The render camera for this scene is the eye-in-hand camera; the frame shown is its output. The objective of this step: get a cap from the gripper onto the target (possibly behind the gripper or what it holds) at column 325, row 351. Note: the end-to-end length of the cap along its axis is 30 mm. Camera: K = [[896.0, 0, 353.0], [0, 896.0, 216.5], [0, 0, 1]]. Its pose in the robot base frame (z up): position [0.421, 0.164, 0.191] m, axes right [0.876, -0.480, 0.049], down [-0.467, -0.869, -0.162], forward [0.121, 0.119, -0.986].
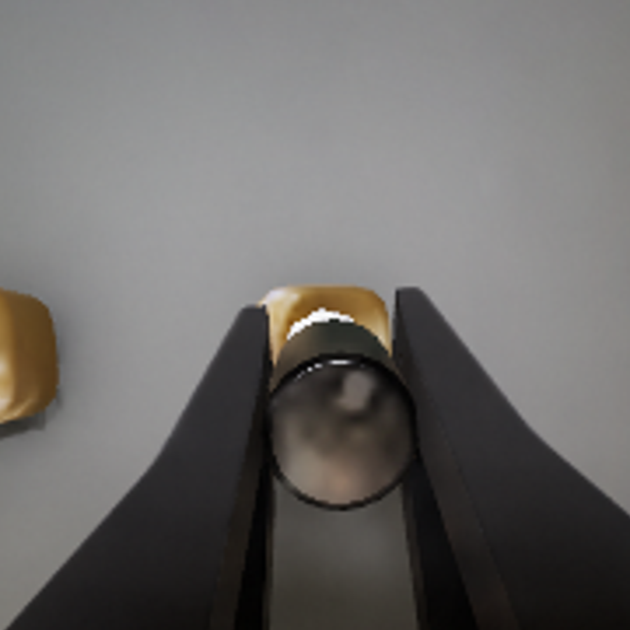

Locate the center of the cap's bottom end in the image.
(333, 377)
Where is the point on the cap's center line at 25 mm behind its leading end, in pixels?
(339, 422)
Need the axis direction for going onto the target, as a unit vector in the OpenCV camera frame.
[-0.05, 0.16, 0.99]
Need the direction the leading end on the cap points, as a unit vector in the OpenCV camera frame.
[-0.05, -0.01, 1.00]
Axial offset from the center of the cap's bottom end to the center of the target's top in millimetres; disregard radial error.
Can't tell exactly when looking along the axis: about 8 to 22 mm. A look from the side would settle it.
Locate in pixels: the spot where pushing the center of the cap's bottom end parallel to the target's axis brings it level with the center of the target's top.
(331, 376)
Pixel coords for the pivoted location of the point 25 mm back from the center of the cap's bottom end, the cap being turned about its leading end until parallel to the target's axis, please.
(340, 381)
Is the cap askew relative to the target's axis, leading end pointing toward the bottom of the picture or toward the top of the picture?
Up
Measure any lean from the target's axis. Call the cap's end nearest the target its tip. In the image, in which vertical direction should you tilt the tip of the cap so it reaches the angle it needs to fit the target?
Down
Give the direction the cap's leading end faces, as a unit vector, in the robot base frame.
[0.08, 0.15, -0.99]
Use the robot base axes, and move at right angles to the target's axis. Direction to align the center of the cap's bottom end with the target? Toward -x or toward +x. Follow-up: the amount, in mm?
+x, 0.9 mm
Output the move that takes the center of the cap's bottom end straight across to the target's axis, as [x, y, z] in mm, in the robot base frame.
[0.9, 3.6, 0.0]
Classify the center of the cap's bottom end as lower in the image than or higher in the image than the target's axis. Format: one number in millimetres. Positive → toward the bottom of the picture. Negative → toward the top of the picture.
3.6
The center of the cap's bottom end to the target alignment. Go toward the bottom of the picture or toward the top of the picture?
Up
